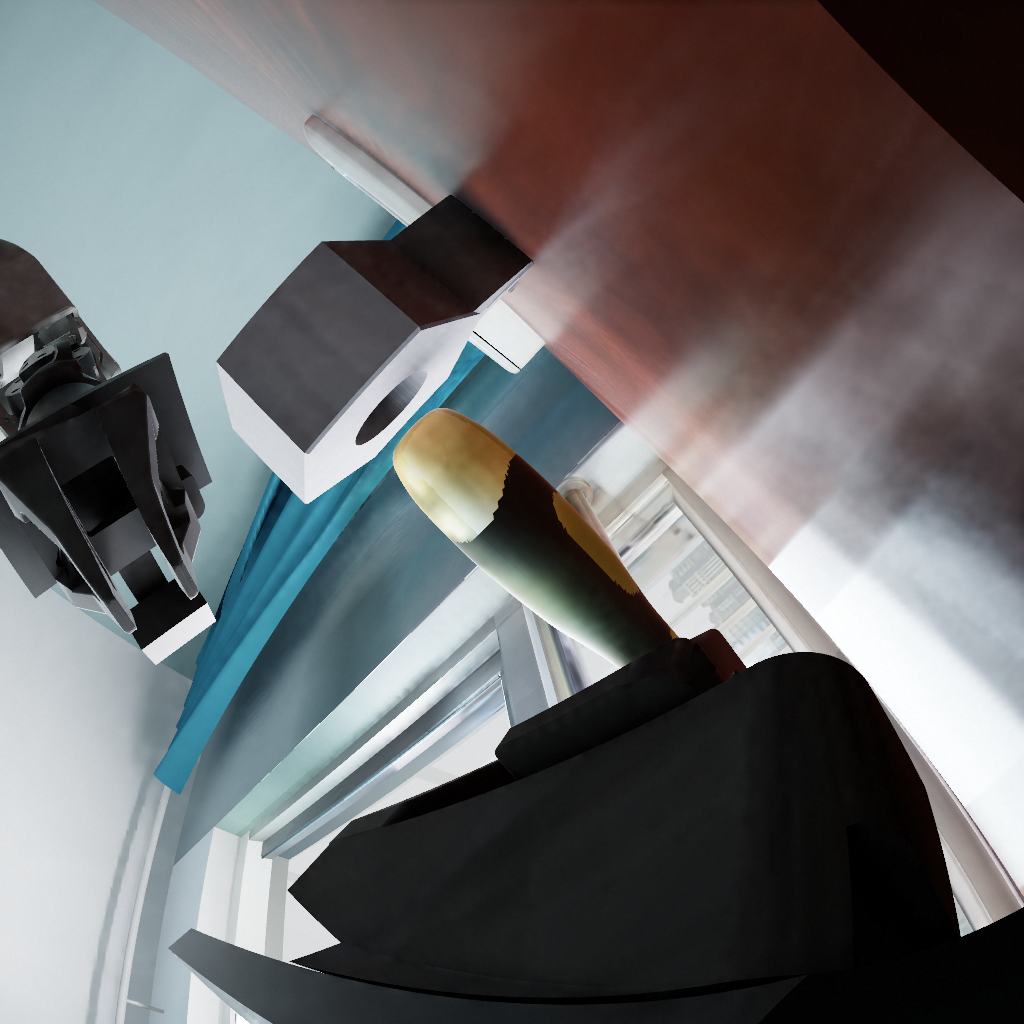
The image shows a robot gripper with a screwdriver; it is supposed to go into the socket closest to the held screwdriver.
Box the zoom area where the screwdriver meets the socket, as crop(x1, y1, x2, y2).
crop(290, 270, 700, 680)
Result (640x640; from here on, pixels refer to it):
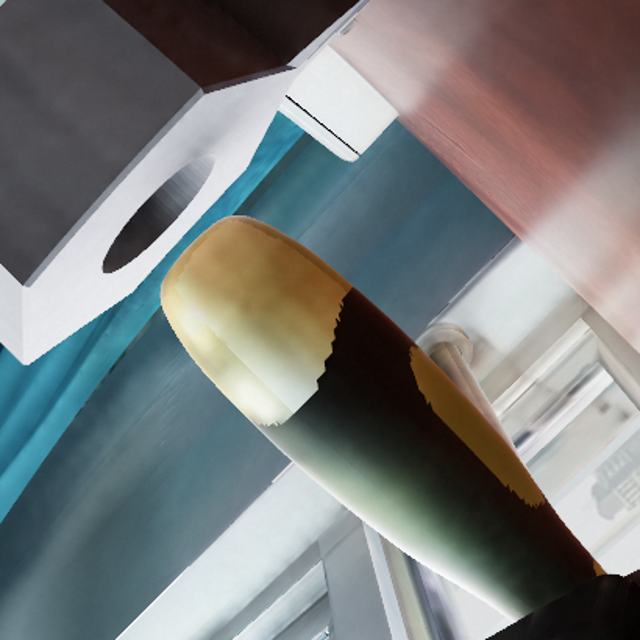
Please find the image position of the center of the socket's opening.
x=159, y=214
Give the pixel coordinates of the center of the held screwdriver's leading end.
x=188, y=246
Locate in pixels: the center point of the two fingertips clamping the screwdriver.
x=636, y=633
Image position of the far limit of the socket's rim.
x=170, y=225
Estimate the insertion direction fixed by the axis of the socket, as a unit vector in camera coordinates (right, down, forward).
[-0.73, -0.68, -0.09]
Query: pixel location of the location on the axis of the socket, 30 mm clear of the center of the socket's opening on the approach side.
x=332, y=377
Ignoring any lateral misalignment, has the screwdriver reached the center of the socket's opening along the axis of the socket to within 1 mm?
No
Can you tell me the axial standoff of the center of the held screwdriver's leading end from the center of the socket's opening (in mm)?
6
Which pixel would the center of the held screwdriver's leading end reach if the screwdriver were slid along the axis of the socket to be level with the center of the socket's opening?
x=152, y=212
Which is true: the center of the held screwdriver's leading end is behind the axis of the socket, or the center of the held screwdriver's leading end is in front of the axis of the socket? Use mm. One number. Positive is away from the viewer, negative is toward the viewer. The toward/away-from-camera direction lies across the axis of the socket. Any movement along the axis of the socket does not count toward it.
-4
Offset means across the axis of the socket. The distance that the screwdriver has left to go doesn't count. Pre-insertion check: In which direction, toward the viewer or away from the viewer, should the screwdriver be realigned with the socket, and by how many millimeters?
Away from the viewer, 4 mm
